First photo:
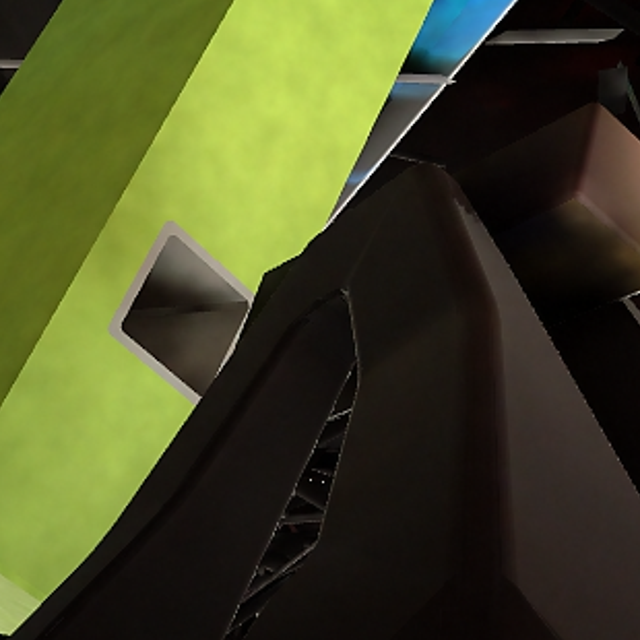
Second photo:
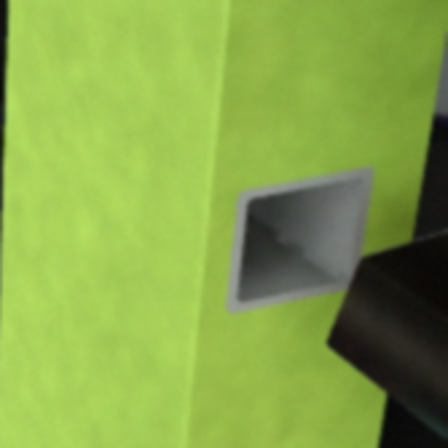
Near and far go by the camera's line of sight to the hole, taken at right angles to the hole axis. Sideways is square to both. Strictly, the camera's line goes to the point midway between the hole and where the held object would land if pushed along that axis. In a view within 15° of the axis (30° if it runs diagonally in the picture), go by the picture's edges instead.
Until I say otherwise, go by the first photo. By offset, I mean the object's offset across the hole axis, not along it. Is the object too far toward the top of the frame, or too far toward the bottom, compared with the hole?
Too far toward the bottom

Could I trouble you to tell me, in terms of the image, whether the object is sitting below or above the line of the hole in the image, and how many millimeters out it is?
Below, 3.5 mm

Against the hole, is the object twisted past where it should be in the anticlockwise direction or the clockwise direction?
clockwise

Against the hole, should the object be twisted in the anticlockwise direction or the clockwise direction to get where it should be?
anticlockwise

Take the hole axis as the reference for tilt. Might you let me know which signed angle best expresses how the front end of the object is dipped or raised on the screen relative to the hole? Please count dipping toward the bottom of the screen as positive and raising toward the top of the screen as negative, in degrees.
+15.2°

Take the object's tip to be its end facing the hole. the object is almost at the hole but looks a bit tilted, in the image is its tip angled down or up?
its tip is angled down.
